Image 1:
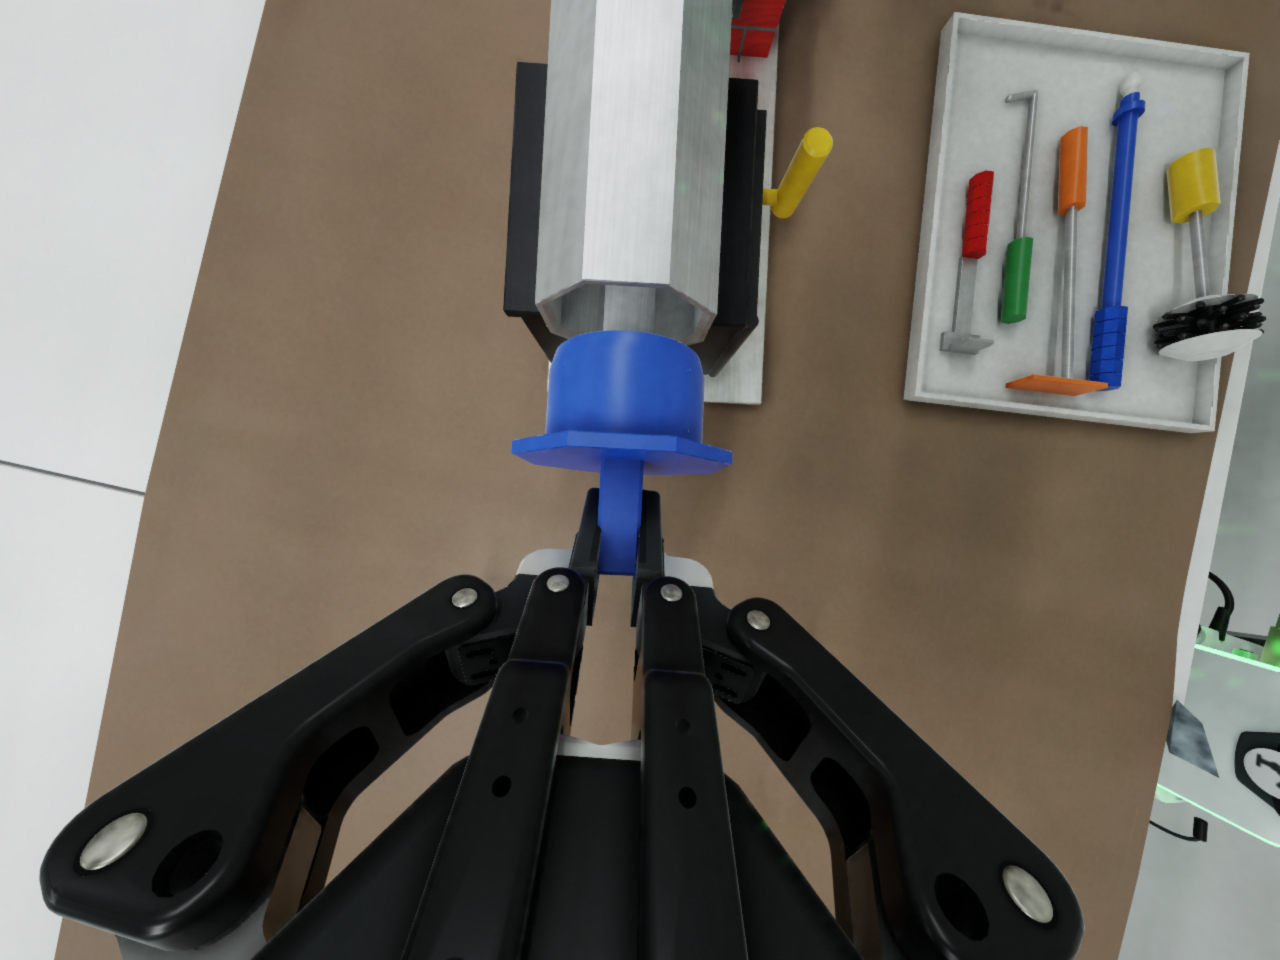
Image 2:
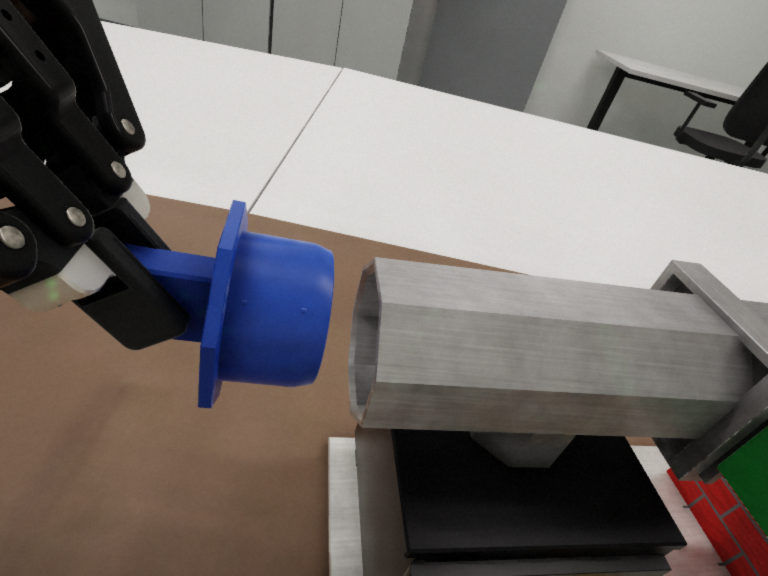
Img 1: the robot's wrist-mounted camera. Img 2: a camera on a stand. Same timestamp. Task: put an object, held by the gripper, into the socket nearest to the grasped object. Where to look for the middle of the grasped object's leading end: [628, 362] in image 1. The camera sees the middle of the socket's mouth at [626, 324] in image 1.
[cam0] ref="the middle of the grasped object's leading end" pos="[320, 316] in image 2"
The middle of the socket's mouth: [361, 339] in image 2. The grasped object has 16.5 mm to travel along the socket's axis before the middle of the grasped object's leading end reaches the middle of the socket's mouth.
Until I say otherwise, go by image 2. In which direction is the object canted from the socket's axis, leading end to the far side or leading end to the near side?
far side

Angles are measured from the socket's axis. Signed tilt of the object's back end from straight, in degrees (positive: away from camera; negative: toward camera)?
-3°

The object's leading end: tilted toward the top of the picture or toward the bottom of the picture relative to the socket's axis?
down

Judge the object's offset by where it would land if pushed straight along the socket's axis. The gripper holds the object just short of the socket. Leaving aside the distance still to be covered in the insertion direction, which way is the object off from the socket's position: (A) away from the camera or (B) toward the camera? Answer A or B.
B

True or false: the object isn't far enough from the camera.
True
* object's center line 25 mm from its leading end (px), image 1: [624, 439]
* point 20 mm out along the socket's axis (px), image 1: [623, 381]
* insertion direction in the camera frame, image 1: [0.05, -1.00, 0.01]
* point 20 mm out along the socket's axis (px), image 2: [306, 335]
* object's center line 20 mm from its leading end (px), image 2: [260, 308]
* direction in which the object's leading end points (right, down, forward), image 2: [0.96, 0.15, 0.25]
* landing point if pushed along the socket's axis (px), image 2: [367, 320]
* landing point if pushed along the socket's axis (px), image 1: [630, 310]
